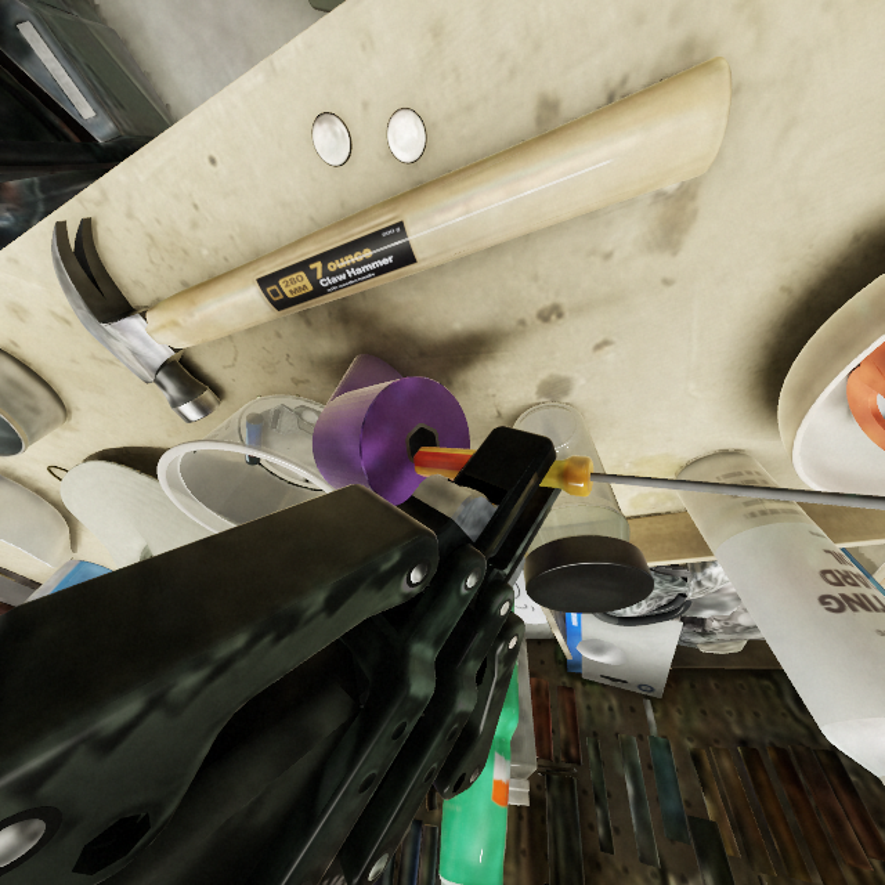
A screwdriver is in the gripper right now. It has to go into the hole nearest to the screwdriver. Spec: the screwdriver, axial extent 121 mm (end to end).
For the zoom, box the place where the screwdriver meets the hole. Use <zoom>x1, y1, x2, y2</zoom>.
<zoom>340, 410, 480, 550</zoom>
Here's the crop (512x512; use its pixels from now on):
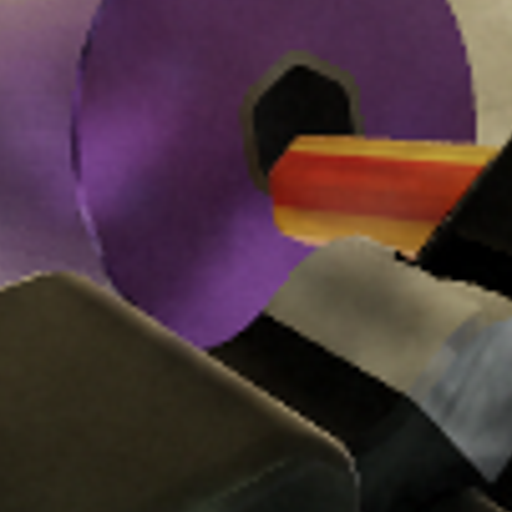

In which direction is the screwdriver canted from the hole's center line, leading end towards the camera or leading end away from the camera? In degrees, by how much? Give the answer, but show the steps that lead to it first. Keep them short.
Leading end at (298, 189)
10 mm back along its center line: (375, 196)
If it were straight, that would be at (359, 195)
The difference has a component of 17.6 px away from the camera
At about 7.5 px/mm, that's 17.6 / 7.5 = 2.3 mm
Its tail end leans asin(2.3 / 10) = 13° that way, so its leading end points towards the camera
=> Towards, 13°

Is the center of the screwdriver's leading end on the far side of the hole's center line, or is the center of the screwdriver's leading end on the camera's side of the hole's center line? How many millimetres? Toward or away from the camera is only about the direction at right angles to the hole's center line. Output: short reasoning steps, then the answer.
Leading end at (298, 189), hole at (305, 130)
Gap along the axis ≈ 1.8 mm
Pushed straight in, it lands at (288, 188)
Its miss has a component of 13.2 px towards the camera
Scale that way ≈ 7.35 px/mm
Offset = 13.2 / 7.35 = 1.8 mm
=> Camera's side, 1.8 mm

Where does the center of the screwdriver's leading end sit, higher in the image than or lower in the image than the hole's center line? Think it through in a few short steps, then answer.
Leading end at (298, 189), hole at (305, 130)
Gap along the axis ≈ 1.8 mm
Pushed straight in, it lands at (288, 188)
Its miss has a component of 59.2 px down in the image
Scale that way ≈ 9.13 px/mm
Offset = 59.2 / 9.13 = 6.5 mm
=> Lower
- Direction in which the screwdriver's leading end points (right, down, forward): [-0.81, -0.04, 0.58]
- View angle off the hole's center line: 38°
